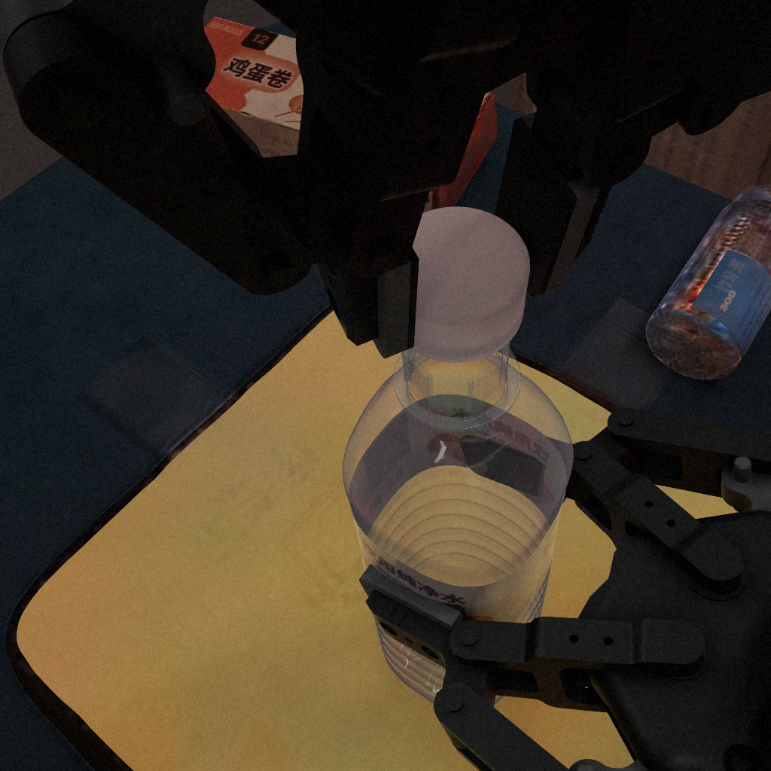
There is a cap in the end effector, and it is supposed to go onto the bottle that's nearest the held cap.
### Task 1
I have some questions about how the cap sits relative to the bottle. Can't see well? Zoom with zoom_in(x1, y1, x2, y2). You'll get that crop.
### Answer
zoom_in(330, 210, 570, 450)
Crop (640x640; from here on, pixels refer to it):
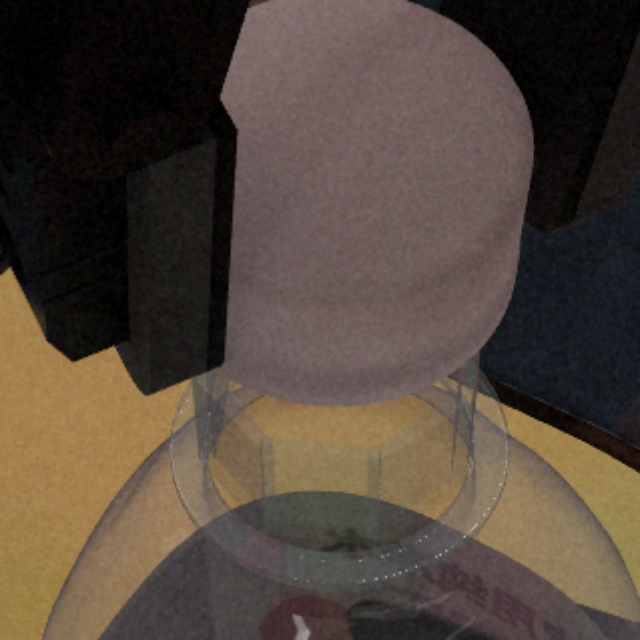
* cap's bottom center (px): (332, 253)
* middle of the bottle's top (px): (337, 342)
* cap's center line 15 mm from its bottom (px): (338, 144)
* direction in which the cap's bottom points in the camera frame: [0.04, 0.52, 0.86]
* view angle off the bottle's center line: 38°
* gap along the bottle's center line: 0.69 cm
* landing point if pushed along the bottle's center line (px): (332, 303)
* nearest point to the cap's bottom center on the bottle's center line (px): (337, 293)
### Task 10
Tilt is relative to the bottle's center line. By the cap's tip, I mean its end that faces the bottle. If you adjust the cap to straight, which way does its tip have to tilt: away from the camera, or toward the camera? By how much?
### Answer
Toward the camera, 4 degrees
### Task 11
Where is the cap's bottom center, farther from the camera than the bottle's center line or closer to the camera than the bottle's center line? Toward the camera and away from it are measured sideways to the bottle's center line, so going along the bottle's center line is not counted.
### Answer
farther
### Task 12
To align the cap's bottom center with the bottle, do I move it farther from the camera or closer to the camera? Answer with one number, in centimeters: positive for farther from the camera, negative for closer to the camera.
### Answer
-0.45
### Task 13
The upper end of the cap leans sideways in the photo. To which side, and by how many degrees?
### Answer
Right, 2°
